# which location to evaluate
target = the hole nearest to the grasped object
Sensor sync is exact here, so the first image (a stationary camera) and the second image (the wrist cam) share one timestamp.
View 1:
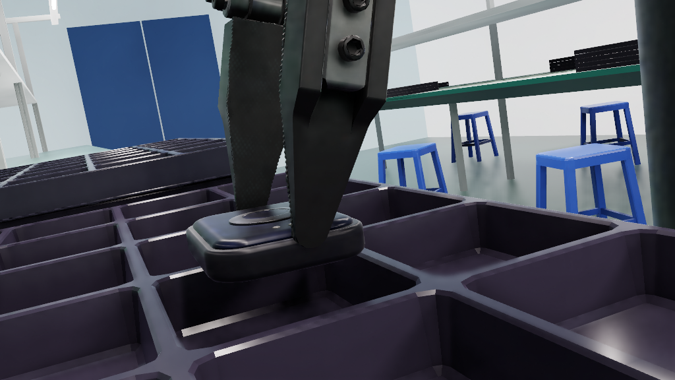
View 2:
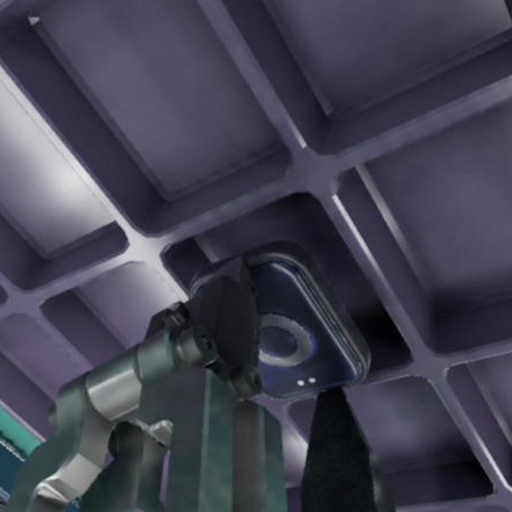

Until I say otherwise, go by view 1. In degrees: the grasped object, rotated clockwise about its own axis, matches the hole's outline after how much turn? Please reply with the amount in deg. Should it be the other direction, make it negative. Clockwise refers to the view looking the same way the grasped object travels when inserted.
-1
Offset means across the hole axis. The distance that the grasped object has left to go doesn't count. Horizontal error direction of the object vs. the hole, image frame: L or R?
R
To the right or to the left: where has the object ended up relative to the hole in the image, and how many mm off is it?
To the right, 1 mm
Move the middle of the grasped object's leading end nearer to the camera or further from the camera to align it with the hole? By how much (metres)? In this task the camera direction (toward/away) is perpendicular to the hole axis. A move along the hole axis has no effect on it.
Nearer, 0.002 m
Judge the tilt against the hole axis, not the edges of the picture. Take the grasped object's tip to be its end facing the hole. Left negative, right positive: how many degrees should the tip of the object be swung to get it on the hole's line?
2°
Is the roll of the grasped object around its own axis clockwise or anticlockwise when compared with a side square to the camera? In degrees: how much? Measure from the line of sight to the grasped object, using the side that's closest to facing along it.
Anticlockwise, 13°
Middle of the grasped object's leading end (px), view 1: (271, 252)
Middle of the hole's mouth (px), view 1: (271, 281)
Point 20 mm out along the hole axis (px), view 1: (258, 207)
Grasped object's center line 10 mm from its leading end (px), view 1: (266, 216)
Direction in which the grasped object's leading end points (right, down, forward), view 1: [0.13, 0.98, 0.13]
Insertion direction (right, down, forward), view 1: [0.16, 0.98, 0.15]
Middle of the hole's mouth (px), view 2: (288, 308)
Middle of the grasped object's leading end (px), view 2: (284, 317)
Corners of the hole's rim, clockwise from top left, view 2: (153, 252), (310, 184), (419, 363), (271, 398)
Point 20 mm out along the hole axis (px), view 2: (271, 353)
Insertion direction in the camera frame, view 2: [0.23, -0.65, 0.73]
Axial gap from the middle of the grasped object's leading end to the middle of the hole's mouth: 0.007 m
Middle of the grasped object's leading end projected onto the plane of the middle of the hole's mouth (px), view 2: (290, 302)
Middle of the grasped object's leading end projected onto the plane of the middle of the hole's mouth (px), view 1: (276, 278)
